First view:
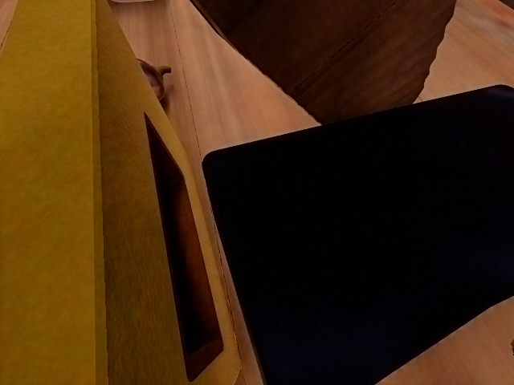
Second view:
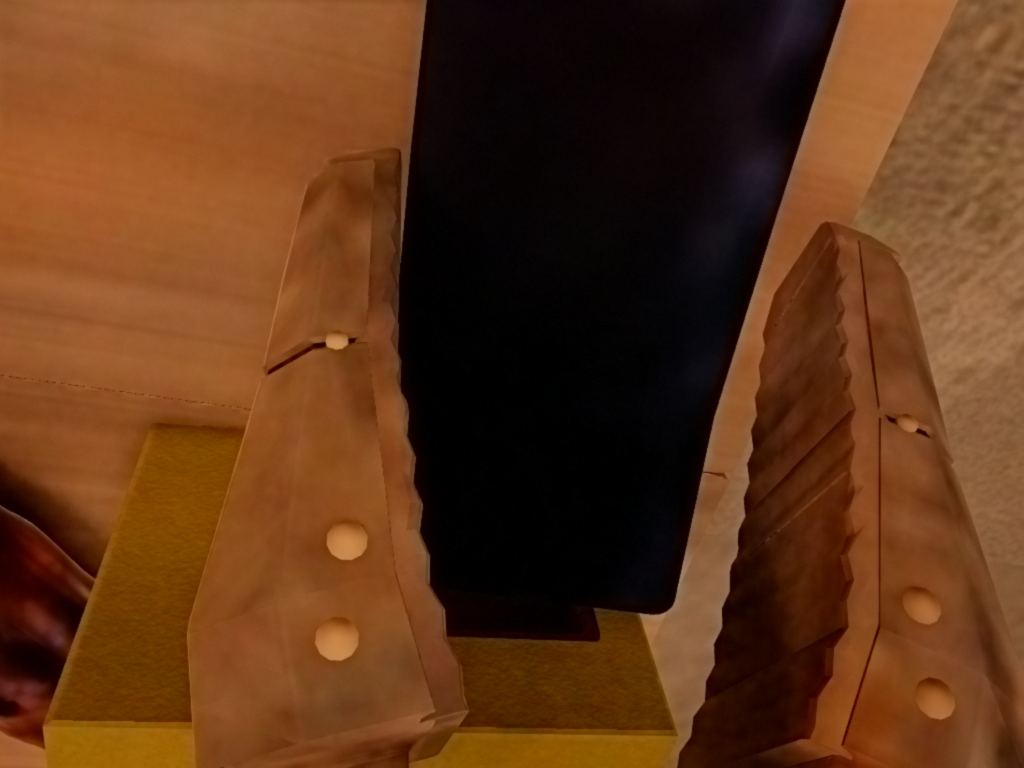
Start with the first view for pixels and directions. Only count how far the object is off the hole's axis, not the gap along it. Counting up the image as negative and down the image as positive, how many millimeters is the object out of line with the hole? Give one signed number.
+14 mm
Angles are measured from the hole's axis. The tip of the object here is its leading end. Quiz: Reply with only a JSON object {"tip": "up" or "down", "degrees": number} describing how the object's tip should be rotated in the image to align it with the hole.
{"tip": "down", "degrees": 2}
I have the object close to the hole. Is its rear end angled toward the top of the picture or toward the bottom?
Bottom
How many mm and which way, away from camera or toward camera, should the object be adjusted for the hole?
12 mm away from the camera.
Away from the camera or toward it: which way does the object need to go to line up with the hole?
away
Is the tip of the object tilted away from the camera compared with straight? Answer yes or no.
no
